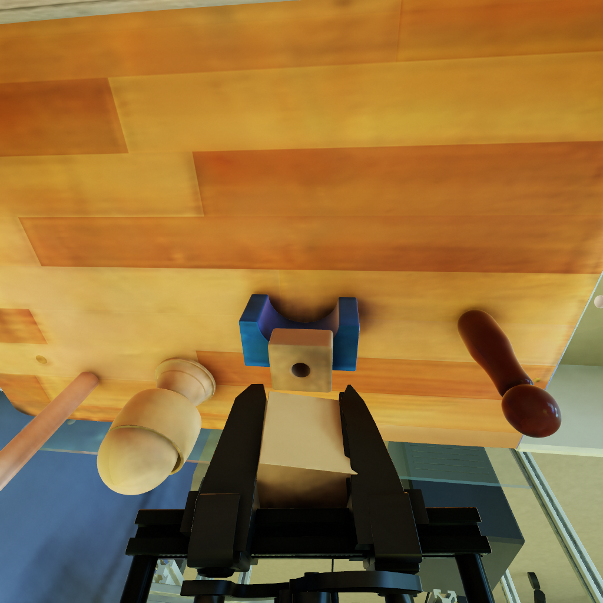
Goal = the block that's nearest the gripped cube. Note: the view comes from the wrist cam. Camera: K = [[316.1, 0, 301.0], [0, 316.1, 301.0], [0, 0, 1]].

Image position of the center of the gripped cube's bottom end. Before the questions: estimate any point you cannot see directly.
[302, 422]
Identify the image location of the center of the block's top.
[300, 370]
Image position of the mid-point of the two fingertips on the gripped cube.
[303, 399]
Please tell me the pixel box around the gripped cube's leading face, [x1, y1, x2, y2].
[260, 390, 348, 451]
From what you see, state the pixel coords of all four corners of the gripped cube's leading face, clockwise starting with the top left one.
[269, 390], [348, 401], [331, 451], [260, 442]
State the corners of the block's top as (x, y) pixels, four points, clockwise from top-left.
[266, 344], [332, 347], [331, 394], [271, 390]
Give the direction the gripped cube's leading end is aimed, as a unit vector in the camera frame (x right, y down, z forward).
[0.01, -0.47, 0.88]
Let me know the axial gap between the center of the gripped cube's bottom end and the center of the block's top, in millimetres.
31.2 mm
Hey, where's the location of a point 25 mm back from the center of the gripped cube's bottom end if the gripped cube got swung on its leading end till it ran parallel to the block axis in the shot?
[294, 487]
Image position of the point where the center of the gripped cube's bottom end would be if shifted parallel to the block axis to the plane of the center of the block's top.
[309, 368]
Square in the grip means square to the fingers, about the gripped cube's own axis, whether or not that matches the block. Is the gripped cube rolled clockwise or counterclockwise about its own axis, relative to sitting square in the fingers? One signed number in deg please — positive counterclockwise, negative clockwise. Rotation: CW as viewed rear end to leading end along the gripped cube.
-11
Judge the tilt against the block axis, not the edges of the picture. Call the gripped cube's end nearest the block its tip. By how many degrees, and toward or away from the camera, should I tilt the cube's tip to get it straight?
3 degrees, toward the camera.
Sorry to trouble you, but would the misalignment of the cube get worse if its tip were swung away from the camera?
Yes
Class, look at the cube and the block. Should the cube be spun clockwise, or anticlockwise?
anticlockwise
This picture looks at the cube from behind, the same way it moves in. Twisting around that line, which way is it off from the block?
Clockwise.
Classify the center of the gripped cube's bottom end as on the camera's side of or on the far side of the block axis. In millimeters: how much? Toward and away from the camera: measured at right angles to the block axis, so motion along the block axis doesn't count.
camera's side, 2.2 mm
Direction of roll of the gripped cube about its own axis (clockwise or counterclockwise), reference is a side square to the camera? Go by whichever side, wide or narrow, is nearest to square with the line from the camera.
clockwise
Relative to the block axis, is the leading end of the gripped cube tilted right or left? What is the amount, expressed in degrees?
left, 5°
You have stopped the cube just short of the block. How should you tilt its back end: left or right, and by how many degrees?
Left, 5°
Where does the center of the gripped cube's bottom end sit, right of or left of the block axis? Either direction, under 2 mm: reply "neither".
right
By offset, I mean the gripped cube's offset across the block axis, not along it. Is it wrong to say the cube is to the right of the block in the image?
No
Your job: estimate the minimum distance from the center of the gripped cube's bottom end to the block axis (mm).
4.5 mm
